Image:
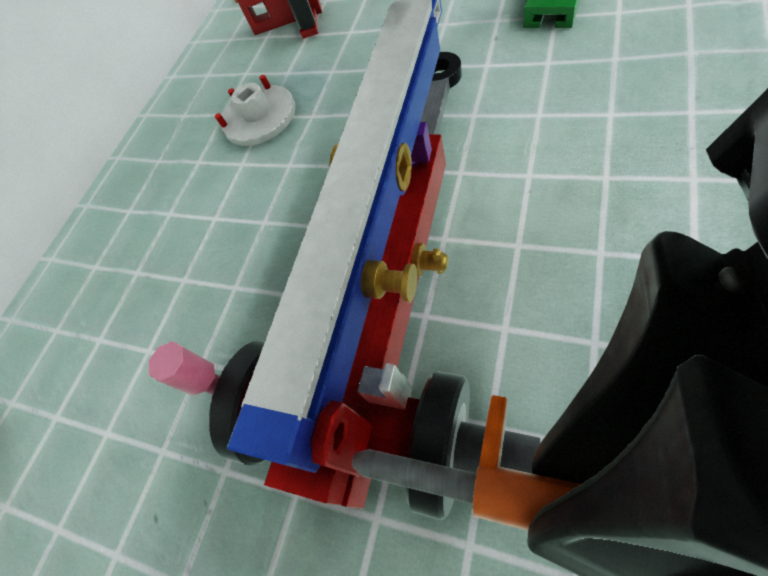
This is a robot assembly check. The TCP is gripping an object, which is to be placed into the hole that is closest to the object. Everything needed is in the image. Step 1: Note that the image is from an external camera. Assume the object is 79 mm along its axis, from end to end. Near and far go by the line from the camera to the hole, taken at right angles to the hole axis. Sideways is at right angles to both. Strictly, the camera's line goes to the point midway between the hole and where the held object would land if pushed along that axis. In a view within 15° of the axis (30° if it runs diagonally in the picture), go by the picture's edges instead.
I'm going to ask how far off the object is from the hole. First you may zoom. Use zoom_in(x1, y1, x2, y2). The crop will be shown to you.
zoom_in(300, 380, 460, 540)
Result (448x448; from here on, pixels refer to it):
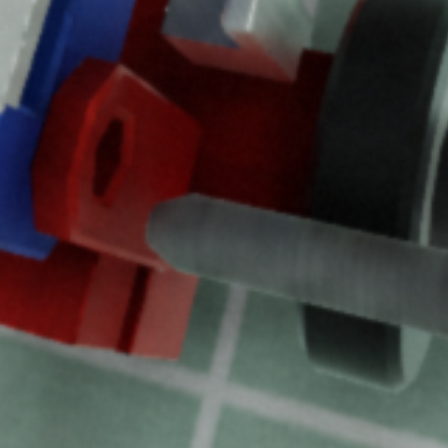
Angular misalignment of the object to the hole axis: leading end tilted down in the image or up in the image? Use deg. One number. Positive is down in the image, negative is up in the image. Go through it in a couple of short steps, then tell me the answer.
Leading end at (152, 224)
20 mm back along its center line: (327, 265)
If it were straight, that would be at (328, 268)
The difference has a component of 2.9 px up in the image
At about 10.29 px/mm, that's 2.9 / 10.29 = 0.3 mm
Its tail end leans asin(0.3 / 20) = 1° that way, so its leading end points down in the image
Answer: 1
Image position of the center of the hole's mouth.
(114, 157)
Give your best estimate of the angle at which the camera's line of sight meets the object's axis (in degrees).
70
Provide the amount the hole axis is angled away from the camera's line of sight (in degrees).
69
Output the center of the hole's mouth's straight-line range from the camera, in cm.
14.6 cm
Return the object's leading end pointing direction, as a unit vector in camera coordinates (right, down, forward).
[-0.94, -0.08, 0.34]
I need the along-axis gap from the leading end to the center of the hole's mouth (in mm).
5.5
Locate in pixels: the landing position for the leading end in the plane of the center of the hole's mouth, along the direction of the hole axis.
(107, 212)
